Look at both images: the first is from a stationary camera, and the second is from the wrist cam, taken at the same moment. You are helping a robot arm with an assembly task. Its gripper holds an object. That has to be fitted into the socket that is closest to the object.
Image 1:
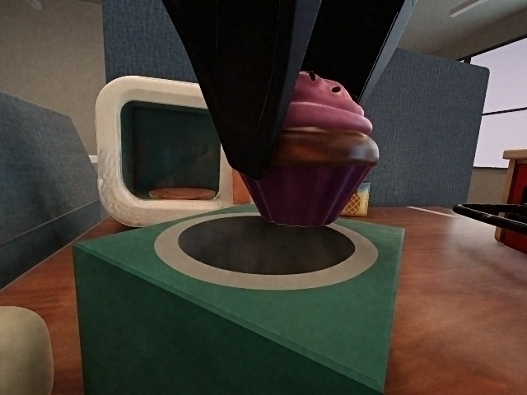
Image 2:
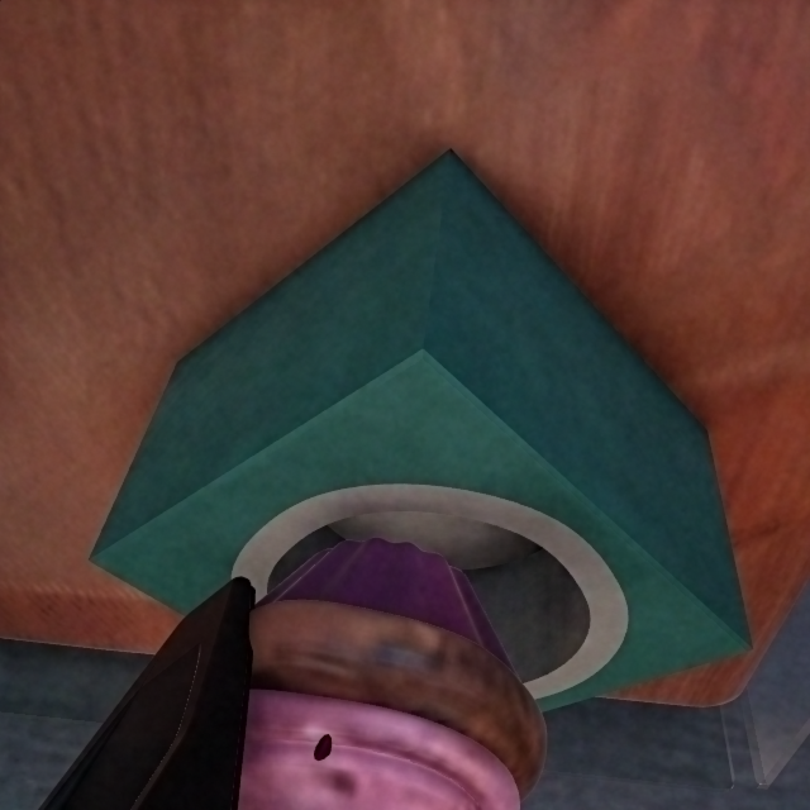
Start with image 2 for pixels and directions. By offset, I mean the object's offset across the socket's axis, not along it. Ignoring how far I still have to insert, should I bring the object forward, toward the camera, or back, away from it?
I should bring it back.
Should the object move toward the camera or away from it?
away
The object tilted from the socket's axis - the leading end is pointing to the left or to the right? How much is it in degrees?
3° right
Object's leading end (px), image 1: (297, 219)
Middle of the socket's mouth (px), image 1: (266, 235)
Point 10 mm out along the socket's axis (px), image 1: (267, 206)
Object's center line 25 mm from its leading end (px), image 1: (300, 152)
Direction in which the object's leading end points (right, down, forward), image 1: [-0.03, 0.99, 0.11]
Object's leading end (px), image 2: (391, 583)
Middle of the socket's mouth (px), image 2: (427, 613)
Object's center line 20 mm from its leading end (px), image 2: (368, 698)
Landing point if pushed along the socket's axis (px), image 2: (394, 565)
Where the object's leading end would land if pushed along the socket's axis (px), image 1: (297, 229)
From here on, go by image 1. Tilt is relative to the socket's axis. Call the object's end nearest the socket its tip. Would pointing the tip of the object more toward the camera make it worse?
Yes
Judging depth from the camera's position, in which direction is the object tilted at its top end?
Away from the camera's position
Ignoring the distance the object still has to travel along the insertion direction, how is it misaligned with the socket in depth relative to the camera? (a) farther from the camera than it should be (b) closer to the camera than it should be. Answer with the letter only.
a
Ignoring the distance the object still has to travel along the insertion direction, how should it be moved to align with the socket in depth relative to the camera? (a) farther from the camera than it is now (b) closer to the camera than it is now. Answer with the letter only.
b
